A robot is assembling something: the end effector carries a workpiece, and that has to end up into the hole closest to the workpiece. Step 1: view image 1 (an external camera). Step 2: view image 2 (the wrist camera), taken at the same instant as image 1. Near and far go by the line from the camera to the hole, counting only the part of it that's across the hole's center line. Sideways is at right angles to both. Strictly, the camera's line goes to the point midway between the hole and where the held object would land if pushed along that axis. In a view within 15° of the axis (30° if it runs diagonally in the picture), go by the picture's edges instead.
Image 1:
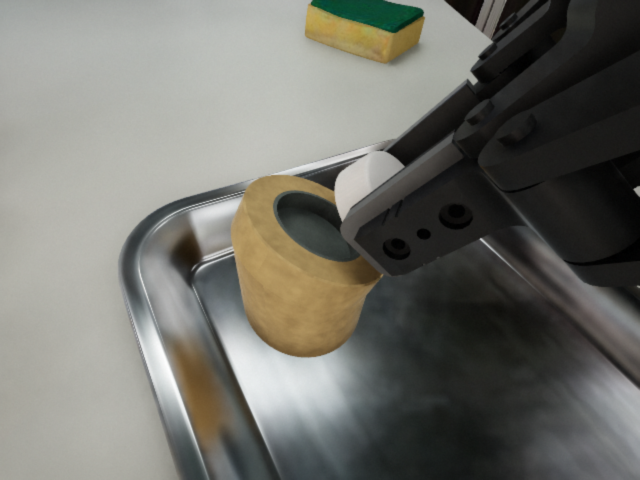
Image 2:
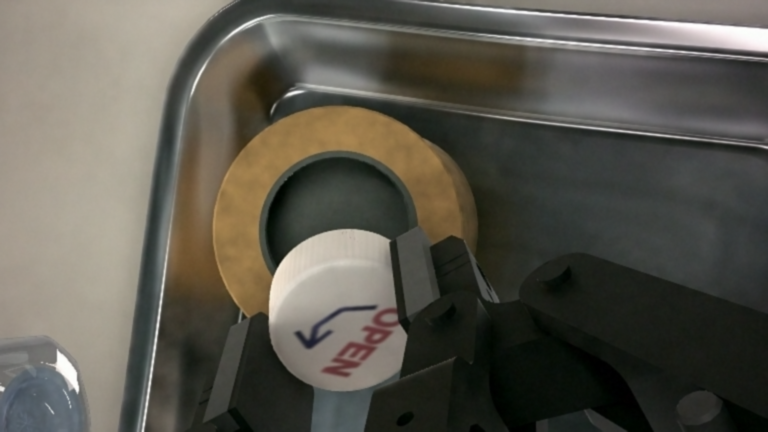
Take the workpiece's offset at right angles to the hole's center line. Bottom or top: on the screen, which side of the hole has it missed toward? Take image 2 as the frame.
bottom

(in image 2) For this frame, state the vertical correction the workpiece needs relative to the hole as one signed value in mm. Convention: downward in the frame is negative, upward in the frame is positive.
+12.7 mm

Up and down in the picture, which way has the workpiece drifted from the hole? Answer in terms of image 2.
Down

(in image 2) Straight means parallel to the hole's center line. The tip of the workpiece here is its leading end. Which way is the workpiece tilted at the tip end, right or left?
Left

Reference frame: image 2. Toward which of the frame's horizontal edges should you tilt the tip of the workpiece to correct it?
Toward the bottom edge

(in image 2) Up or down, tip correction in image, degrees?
Down 24°

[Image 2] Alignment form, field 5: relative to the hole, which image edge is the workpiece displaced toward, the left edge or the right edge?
Right edge

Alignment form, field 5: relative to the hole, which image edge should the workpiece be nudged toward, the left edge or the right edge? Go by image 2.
Left edge
